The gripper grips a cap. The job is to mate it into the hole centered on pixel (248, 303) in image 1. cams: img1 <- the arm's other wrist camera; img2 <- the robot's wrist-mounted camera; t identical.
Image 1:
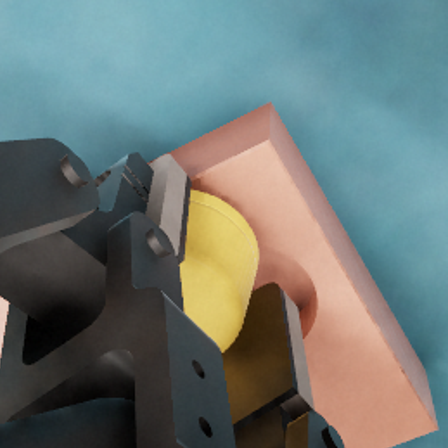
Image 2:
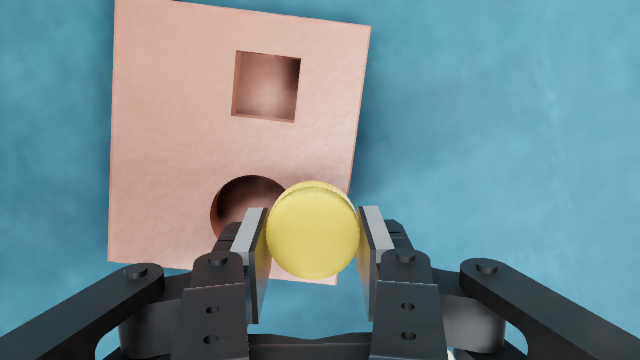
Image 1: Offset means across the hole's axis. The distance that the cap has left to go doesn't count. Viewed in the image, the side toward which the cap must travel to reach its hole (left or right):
Right
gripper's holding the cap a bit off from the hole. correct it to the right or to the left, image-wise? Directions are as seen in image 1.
to the right
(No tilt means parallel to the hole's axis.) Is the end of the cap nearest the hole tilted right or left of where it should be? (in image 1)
right
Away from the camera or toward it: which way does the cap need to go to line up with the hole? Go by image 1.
away
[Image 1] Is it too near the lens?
Yes
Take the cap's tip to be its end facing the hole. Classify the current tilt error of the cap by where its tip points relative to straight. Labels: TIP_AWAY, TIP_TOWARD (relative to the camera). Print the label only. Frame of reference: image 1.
TIP_TOWARD
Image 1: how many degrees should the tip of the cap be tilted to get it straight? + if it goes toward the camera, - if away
-5°
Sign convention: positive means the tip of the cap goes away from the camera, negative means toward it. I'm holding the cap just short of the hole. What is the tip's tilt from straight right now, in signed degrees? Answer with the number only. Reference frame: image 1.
-5
